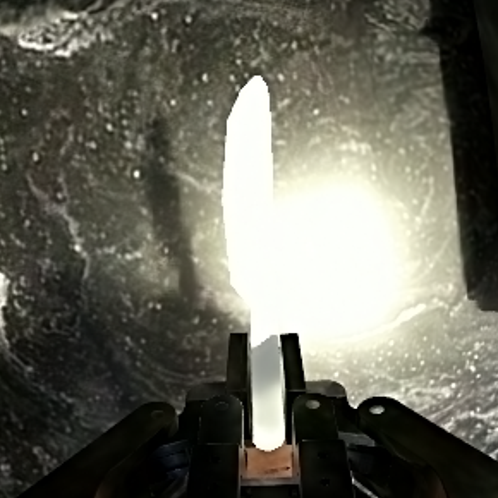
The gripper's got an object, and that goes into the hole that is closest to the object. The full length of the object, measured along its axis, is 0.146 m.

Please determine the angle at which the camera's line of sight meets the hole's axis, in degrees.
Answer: 43.1
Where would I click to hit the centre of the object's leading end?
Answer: (270, 449)
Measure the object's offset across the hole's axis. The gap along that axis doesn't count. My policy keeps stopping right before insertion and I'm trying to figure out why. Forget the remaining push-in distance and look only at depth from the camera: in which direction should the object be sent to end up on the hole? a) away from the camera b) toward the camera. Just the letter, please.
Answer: b
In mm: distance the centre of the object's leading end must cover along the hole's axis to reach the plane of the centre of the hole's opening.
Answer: 6.4 mm
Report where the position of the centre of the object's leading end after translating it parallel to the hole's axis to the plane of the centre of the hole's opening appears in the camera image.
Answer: (271, 459)
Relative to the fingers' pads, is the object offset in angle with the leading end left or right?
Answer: right
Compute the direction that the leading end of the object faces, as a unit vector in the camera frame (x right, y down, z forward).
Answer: [0.06, 0.90, 0.42]
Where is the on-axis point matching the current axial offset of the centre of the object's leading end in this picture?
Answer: (272, 460)
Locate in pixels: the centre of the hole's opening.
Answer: (273, 470)
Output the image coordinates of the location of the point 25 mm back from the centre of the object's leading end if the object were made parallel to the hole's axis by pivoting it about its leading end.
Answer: (266, 403)
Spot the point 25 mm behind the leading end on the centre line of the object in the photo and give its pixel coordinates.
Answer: (266, 403)
